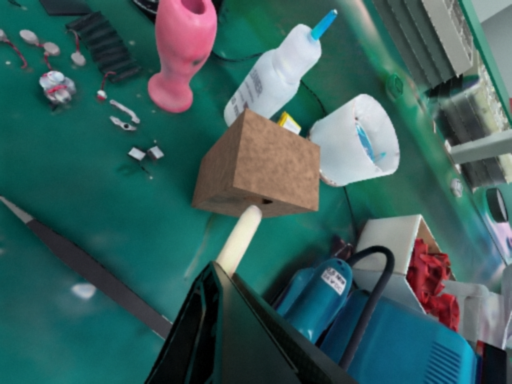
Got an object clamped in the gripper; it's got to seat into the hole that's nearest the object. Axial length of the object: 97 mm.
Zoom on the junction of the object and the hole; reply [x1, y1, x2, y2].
[190, 170, 310, 290]
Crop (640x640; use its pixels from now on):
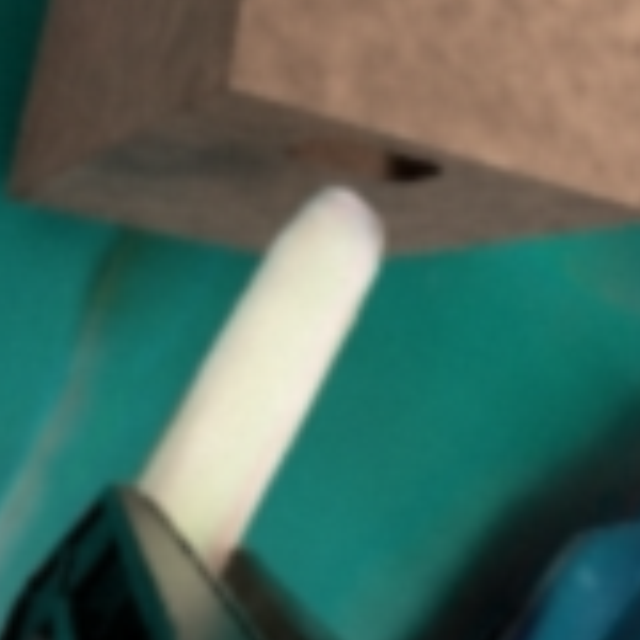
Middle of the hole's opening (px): (364, 161)
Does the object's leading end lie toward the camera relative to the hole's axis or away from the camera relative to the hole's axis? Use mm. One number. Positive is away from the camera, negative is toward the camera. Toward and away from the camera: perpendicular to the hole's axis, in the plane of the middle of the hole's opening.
+0.2
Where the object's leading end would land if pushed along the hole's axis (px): (360, 161)
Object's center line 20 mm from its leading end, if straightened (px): (328, 410)
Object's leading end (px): (355, 200)
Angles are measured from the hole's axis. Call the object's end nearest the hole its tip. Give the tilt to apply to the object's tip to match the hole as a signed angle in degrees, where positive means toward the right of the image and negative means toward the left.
-21°
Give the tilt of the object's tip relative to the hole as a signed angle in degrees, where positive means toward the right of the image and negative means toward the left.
+21°
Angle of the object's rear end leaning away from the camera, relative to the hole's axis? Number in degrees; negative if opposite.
-5
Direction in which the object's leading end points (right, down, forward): [0.47, -0.81, 0.34]
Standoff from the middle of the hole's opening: 4.0 mm
